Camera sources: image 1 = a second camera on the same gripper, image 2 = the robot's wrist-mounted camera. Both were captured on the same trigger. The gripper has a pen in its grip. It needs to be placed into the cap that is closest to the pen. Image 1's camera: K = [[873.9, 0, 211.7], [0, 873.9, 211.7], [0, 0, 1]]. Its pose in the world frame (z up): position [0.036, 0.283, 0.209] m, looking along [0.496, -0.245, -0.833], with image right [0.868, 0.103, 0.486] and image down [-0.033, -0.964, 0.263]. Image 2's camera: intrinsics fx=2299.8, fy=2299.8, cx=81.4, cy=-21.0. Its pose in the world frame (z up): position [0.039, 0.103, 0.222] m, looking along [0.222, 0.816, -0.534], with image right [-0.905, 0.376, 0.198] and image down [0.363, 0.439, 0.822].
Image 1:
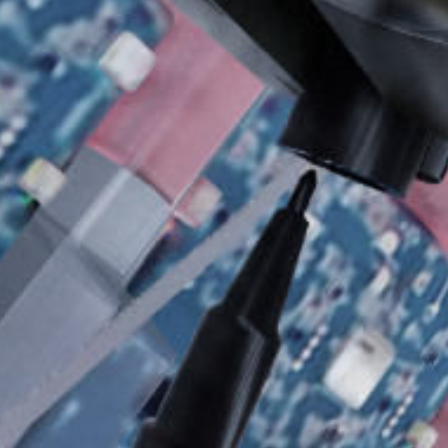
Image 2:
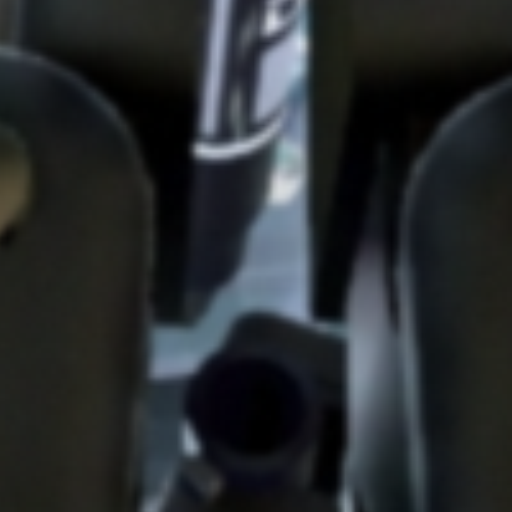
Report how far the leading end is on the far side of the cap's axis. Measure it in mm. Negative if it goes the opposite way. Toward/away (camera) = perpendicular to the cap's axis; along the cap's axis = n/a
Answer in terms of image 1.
8.2
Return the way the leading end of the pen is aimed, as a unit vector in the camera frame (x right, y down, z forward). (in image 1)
[0.41, -0.91, -0.01]
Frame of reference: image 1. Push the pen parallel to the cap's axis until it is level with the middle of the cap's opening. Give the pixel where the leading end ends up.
[314, 167]
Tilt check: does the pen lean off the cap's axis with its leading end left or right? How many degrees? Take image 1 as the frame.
0°
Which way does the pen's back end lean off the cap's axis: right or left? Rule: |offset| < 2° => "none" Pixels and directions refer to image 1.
none
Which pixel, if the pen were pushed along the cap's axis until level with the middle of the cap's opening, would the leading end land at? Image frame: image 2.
[188, 325]
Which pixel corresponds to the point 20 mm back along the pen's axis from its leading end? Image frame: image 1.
[221, 376]
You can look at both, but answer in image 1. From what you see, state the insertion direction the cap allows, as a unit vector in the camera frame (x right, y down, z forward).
[0.40, -0.92, -0.02]
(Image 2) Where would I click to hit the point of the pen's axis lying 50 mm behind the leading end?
[222, 11]
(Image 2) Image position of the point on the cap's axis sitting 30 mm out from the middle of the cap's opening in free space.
[278, 249]
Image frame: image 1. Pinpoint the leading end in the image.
[313, 169]
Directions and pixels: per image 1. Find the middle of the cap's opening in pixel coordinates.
[341, 170]
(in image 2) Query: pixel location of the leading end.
[188, 324]
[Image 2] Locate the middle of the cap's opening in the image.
[254, 406]
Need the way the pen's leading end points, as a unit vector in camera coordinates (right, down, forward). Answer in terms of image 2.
[0.00, 0.51, 0.86]
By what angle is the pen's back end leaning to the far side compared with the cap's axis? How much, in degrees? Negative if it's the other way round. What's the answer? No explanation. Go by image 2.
0
